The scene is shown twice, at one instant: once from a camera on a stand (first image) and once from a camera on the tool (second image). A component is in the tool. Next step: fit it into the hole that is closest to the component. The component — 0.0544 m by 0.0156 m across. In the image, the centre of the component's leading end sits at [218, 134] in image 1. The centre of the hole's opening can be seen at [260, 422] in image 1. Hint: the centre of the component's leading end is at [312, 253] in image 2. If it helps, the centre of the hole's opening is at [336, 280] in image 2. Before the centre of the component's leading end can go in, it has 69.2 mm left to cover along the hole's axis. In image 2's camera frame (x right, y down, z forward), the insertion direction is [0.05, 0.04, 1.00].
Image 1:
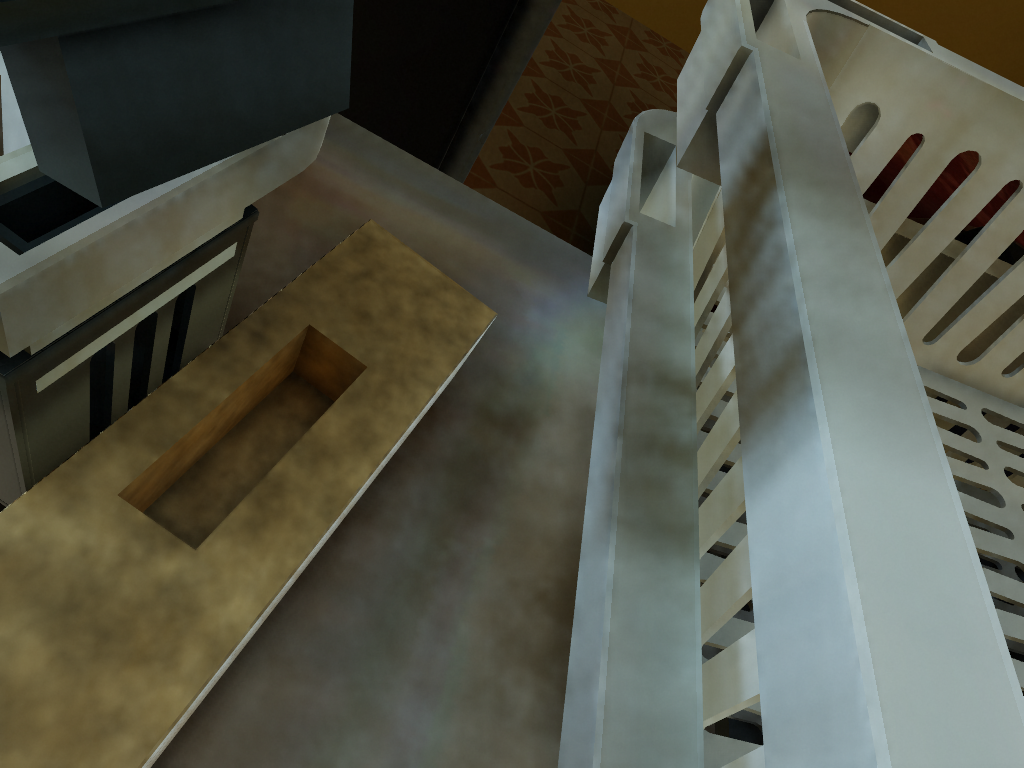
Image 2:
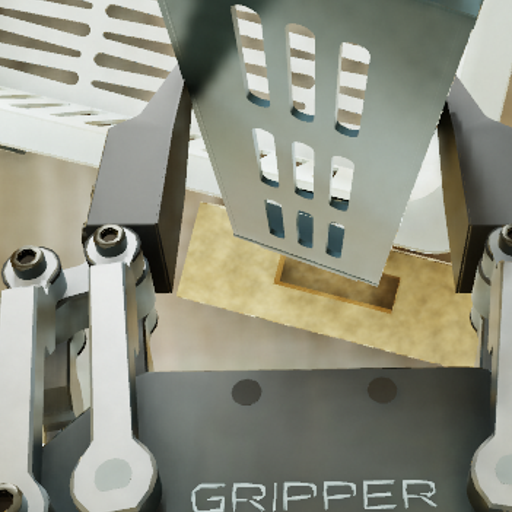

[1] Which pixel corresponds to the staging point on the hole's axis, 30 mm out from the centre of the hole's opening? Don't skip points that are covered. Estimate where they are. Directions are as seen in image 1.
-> [285, 341]

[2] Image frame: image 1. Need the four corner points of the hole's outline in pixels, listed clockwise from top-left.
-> [117, 495], [309, 324], [367, 367], [195, 550]

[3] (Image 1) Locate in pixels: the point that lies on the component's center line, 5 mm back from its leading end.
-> [213, 94]

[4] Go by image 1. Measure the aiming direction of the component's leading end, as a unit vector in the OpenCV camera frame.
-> [-0.22, 0.68, 0.70]

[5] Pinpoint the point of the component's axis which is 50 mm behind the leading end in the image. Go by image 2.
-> [312, 217]

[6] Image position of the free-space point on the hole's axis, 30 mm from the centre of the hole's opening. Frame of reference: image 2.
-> [331, 284]

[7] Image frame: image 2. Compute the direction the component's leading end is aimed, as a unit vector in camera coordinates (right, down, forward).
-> [-0.05, 0.29, 0.96]

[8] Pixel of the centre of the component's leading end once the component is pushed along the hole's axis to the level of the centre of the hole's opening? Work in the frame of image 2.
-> [327, 249]

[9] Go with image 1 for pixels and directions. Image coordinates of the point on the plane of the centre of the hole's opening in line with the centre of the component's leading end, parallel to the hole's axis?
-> [183, 409]

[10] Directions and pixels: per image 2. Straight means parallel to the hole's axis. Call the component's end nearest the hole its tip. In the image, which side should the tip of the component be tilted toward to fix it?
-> Right

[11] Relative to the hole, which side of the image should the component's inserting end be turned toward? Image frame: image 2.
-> Right

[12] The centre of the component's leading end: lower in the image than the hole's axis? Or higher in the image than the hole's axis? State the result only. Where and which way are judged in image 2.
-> higher

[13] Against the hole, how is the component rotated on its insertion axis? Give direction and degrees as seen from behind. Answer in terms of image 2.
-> Clockwise 5.0°

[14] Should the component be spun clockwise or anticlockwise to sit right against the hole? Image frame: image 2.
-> anticlockwise

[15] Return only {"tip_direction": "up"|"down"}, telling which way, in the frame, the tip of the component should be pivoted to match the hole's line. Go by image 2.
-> {"tip_direction": "up"}

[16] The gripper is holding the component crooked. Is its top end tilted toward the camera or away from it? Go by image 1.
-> away

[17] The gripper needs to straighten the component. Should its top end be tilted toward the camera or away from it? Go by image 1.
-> toward

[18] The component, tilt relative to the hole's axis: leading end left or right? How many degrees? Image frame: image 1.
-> right, 12.4°

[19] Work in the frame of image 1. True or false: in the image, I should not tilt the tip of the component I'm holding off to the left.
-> False
